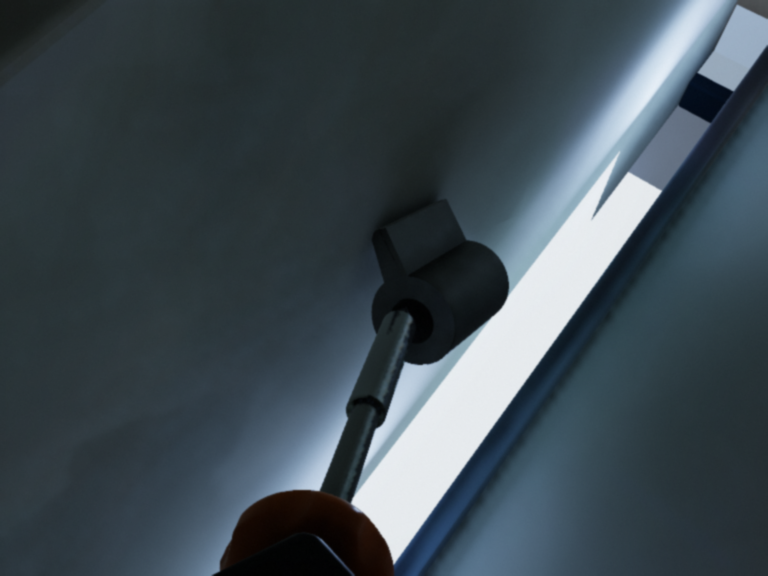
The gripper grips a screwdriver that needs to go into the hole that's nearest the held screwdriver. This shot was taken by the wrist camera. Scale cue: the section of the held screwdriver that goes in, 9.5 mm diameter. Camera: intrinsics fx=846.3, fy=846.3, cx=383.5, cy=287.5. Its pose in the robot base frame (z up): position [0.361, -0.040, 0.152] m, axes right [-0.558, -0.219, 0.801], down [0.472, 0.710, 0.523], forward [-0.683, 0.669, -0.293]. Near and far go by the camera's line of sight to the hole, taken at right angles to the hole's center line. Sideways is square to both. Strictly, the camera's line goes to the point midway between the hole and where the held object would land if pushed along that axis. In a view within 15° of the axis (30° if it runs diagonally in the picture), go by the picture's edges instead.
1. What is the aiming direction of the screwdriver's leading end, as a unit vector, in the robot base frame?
[-0.90, 0.29, -0.33]
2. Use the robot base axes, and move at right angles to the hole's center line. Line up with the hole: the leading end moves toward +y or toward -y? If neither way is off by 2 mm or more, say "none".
+y
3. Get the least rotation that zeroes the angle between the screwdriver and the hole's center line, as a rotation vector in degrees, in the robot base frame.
[5, 19, 4]
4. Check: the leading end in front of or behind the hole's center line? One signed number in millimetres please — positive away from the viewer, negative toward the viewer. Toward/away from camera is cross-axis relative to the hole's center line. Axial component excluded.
-2.9
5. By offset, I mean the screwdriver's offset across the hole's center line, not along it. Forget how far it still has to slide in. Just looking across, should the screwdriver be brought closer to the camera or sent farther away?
farther away
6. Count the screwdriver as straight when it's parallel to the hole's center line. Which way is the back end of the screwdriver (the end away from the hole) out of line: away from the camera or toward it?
Toward it
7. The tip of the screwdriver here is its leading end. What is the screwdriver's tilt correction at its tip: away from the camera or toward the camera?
The tip needs 13° toward the camera.
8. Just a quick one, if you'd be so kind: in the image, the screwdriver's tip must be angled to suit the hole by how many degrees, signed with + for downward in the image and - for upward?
+15°
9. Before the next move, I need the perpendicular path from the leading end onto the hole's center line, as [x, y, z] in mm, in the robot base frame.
[1.0, 4.3, 2.3]
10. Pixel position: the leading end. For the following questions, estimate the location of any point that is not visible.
[405, 308]
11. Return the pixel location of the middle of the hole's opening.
[411, 321]
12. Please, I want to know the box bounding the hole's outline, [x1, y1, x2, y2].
[391, 298, 433, 343]
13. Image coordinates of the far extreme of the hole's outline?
[395, 332]
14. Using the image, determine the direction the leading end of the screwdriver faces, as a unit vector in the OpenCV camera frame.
[0.17, -0.39, 0.90]
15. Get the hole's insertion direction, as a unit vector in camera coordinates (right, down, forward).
[0.49, -0.29, 0.82]
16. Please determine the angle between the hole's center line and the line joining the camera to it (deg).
34°
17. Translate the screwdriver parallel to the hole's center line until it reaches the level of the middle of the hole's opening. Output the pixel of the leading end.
[411, 305]
